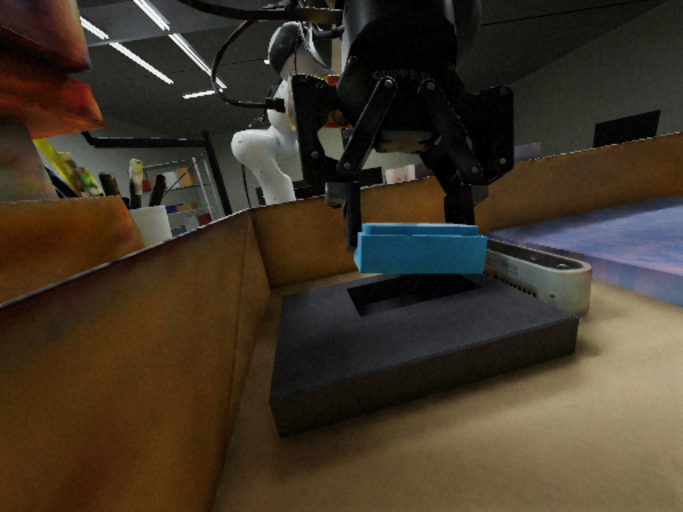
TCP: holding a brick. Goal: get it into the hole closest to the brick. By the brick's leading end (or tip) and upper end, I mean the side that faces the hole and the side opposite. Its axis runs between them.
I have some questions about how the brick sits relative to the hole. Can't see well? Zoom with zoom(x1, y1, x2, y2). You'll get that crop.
zoom(320, 100, 600, 380)
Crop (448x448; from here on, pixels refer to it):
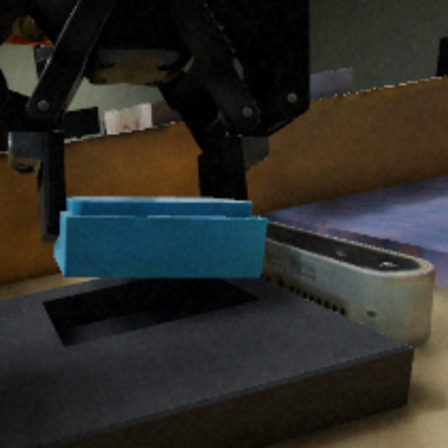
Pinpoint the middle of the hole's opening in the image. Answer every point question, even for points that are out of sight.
(141, 301)
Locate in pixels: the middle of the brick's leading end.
(147, 266)
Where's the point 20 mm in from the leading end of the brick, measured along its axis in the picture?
(151, 210)
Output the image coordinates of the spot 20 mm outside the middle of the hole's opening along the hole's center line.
(136, 249)
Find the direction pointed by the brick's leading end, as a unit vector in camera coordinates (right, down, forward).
[-0.01, 0.98, 0.19]
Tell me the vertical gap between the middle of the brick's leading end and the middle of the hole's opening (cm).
1.35 cm
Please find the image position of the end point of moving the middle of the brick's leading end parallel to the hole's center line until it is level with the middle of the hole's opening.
(150, 300)
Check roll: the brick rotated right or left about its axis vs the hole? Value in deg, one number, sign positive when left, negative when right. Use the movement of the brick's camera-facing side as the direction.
7
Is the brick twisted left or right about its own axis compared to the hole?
Left
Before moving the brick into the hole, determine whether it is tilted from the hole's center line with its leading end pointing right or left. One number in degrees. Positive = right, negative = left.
-8
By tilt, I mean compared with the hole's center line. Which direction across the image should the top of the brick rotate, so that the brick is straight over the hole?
Left
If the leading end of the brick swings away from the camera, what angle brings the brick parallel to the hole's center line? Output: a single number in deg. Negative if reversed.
8
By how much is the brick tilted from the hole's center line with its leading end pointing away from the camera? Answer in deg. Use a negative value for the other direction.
-8
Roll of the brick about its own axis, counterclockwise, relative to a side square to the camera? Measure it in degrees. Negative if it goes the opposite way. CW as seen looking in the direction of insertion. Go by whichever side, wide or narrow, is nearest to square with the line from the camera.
20
